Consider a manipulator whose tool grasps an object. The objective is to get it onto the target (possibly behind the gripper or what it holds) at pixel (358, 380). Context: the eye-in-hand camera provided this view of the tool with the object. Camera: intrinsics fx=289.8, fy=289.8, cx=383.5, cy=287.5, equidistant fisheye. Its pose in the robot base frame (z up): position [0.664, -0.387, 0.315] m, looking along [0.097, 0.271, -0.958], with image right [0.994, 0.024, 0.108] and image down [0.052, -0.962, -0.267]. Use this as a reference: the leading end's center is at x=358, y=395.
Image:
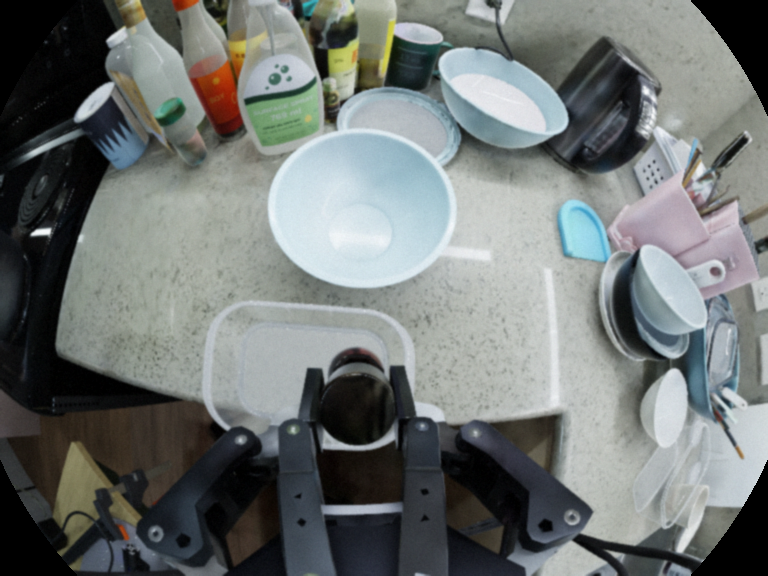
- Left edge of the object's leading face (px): x=324, y=394
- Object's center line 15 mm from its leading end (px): x=357, y=404
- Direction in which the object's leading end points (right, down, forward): [-0.07, 0.09, 0.99]
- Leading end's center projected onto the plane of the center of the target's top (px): x=357, y=394

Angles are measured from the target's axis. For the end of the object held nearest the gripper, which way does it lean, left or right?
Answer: left

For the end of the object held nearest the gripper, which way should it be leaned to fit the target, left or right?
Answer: right

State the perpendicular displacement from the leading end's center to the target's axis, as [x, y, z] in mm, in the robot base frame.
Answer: [0.1, 7.6, 0.0]

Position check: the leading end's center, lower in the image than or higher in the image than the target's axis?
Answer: Lower

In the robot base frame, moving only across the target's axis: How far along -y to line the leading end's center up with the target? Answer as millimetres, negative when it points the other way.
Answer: -7.6

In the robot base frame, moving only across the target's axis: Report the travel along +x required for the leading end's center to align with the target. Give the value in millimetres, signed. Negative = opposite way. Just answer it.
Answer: 0.1

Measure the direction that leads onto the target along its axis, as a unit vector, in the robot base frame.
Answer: [0.00, 0.00, -1.00]

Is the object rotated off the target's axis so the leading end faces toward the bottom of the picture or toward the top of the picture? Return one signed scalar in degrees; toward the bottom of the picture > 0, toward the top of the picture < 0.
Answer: -10

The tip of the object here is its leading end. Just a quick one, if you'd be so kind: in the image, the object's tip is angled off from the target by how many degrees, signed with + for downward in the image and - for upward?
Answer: -10°

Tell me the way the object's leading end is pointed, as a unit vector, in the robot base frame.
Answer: [0.03, 0.18, -0.98]
